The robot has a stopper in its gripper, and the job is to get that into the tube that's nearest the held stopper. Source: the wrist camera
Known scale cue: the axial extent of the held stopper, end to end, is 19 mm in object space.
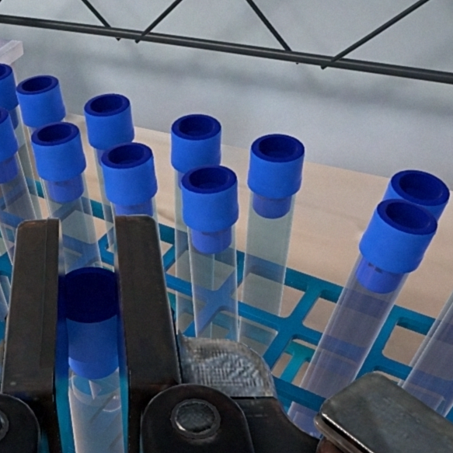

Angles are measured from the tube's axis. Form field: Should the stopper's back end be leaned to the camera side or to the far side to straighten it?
The back end should be leaned 6° to the far side.
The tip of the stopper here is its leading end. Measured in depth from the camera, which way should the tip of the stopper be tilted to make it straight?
Toward the camera
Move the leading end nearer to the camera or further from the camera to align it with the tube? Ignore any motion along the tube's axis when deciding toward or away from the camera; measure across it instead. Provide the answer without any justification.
nearer
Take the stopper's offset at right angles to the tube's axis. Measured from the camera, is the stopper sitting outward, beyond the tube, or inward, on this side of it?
Outward
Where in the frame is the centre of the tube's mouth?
[98, 375]
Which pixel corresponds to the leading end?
[95, 360]
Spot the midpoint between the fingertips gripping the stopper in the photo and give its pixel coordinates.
[88, 261]
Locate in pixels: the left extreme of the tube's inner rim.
[71, 377]
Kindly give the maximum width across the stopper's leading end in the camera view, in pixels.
53
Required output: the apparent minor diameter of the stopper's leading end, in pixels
42
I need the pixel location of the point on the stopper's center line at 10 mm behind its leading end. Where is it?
[92, 326]
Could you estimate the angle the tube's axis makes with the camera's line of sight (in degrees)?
42
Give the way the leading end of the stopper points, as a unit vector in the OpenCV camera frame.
[0.03, 0.69, 0.73]
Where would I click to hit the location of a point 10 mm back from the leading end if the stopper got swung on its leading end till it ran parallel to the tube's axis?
[91, 322]
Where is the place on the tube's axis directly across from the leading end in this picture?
[97, 370]
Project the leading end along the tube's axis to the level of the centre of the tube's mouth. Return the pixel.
[95, 365]
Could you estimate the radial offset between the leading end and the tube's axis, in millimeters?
2.7
